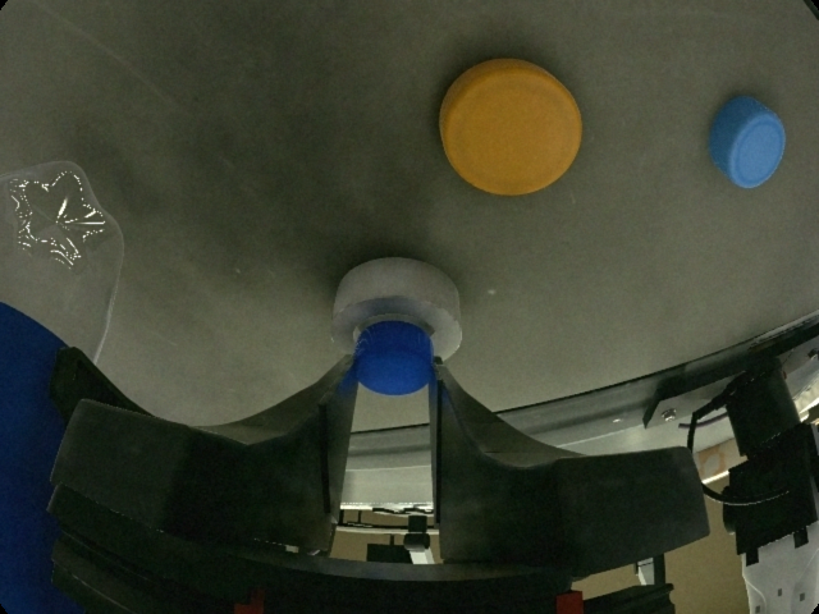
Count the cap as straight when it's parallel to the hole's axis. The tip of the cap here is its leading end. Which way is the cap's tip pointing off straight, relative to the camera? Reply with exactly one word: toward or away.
away
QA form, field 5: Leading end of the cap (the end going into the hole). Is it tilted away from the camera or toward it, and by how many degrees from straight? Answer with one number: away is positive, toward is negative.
10°
